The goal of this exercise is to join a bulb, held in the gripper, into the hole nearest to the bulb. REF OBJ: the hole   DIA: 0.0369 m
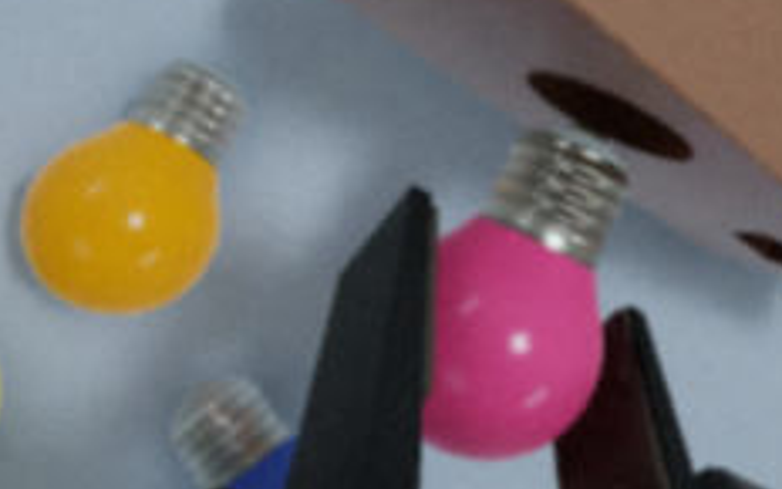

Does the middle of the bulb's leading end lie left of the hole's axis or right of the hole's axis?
left

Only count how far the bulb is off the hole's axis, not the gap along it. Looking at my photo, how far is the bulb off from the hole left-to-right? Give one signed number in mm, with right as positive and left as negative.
-2.1 mm

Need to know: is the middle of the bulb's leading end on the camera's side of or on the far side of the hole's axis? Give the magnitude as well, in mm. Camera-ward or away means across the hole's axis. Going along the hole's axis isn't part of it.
Can't tell exactly from this view: probably between 12.0 mm to the camera's side and 1.0 mm to the far side. A closer look or another angle would help.

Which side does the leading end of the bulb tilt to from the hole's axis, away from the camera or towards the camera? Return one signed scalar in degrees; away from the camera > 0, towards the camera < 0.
-1

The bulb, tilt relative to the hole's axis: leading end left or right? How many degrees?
1° left
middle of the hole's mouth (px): [608, 117]
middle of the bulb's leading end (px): [591, 128]
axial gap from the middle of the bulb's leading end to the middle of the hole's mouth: 4.2 mm
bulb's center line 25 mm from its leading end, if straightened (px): [533, 242]
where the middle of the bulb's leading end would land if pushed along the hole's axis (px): [600, 109]
